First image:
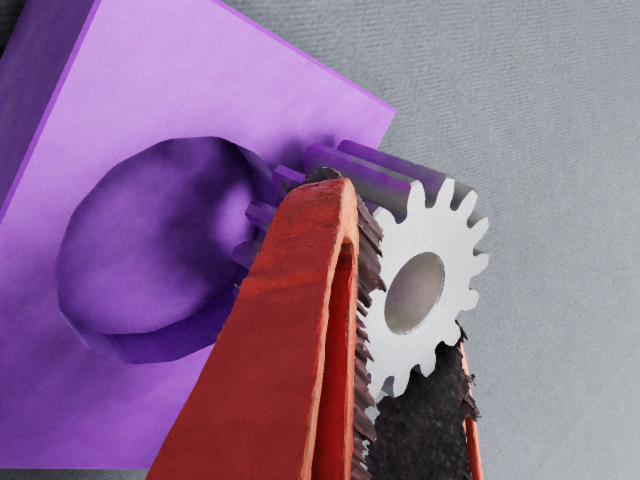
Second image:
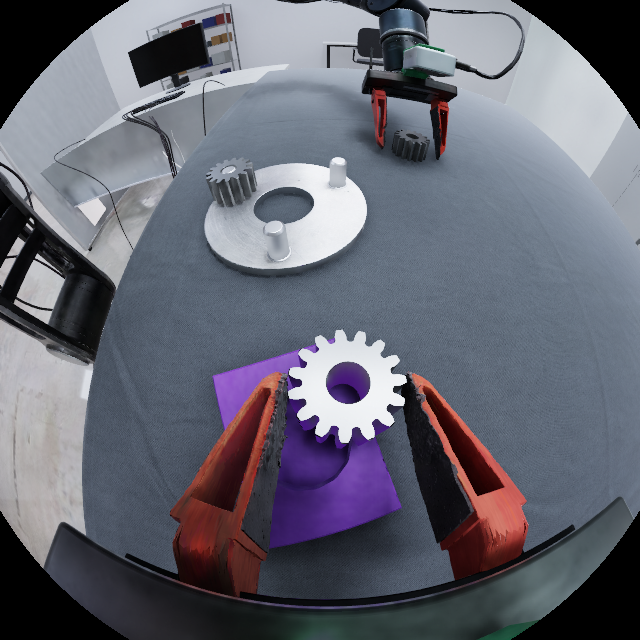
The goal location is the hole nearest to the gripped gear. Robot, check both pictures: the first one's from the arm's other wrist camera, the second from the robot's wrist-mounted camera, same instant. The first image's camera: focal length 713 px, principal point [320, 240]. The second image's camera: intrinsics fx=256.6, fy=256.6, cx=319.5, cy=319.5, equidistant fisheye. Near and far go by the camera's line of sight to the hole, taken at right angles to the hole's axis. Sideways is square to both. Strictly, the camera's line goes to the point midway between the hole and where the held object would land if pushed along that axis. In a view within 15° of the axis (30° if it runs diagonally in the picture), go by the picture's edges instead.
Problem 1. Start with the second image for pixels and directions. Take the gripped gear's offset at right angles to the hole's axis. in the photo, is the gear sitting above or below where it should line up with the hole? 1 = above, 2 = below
1
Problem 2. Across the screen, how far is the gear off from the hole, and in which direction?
19 mm to the right
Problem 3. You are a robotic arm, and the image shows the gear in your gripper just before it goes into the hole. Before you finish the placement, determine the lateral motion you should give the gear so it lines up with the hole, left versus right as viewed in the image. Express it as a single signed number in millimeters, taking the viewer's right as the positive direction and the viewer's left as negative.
-19 mm
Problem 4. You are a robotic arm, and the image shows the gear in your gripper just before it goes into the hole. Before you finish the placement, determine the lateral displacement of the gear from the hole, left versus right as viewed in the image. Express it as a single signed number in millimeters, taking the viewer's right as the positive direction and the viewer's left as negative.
+19 mm
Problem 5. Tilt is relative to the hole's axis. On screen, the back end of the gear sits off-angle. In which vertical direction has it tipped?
Up
